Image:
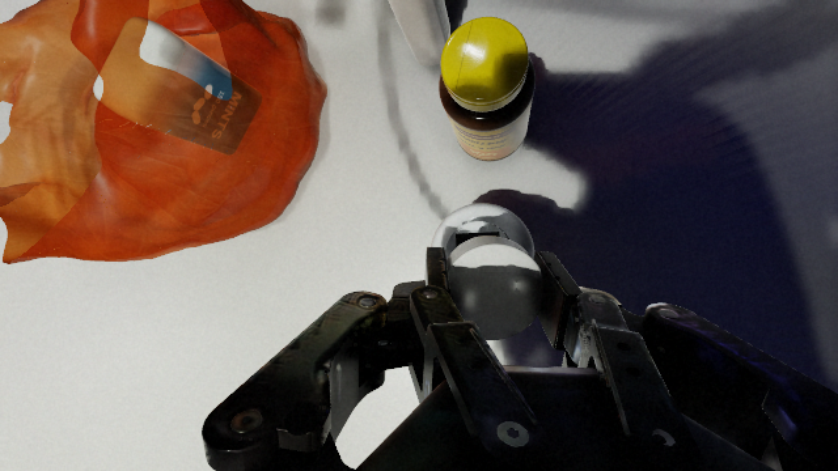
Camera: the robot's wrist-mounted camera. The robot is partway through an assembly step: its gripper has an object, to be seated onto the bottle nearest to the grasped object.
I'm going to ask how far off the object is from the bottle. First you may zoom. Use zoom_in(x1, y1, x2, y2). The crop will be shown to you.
zoom_in(430, 160, 630, 360)
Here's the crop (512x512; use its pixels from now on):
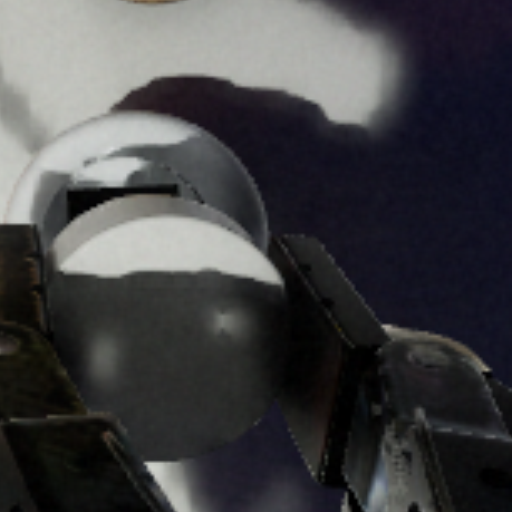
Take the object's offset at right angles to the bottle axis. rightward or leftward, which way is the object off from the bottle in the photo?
rightward
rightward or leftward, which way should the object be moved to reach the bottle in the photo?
leftward
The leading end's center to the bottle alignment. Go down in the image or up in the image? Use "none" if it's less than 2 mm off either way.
up
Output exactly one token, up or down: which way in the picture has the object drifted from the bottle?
down
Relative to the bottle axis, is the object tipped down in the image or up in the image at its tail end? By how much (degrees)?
down, 18 deg
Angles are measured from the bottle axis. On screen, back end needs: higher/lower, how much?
Higher, 18°
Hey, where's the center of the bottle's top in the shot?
(124, 242)
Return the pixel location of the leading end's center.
(144, 302)
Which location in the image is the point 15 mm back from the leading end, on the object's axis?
(161, 339)
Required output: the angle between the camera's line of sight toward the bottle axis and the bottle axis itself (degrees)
4 deg
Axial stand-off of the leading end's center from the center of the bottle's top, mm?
Unclear from nearly end-on: probably 10 to 31 mm. A side view would help.
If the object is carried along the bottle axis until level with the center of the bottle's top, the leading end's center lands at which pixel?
(151, 293)
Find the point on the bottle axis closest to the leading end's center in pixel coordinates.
(114, 242)
